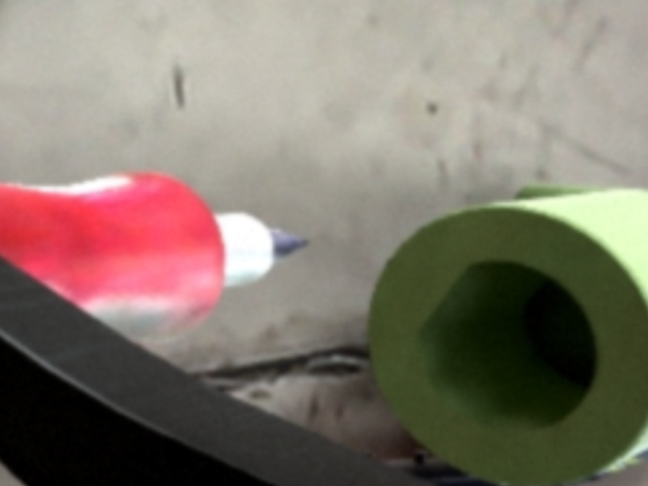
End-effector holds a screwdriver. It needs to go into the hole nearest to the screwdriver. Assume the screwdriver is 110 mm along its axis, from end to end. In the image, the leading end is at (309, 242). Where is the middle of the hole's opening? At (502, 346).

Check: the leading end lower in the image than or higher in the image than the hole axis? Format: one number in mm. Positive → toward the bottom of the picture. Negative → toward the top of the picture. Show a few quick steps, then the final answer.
Leading end at (309, 242), hole at (502, 346)
Gap along the axis ≈ 21.3 mm
Pushed straight in, it lands at (393, 231)
Its miss has a component of 134.1 px toward the top of the picture
Scale that way ≈ 7.96 px/mm
Offset = 134.1 / 7.96 = 16.8 mm
Final answer: -16.8
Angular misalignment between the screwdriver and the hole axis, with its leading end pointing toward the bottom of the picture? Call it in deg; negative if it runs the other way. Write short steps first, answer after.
Leading end at (309, 242)
50 mm back along its center line: (38, 267)
If it were straight, that would be at (39, 278)
The difference has a component of 11.0 px toward the top of the picture
At about 10.49 px/mm, that's 11.0 / 10.49 = 1.0 mm
Its tail end leans asin(1.0 / 50) = 1° that way, so its leading end points toward the bottom of the picture
Final answer: 1
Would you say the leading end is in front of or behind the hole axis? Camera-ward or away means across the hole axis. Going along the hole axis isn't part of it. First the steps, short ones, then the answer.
Leading end at (309, 242), hole at (502, 346)
Gap along the axis ≈ 21.3 mm
Pushed straight in, it lands at (393, 231)
Its miss has a component of 73.4 px away from the viewer
Scale that way ≈ 7.75 px/mm
Offset = 73.4 / 7.75 = 9.5 mm
Final answer: behind
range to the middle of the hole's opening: 18.0 cm
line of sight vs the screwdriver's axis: 29°
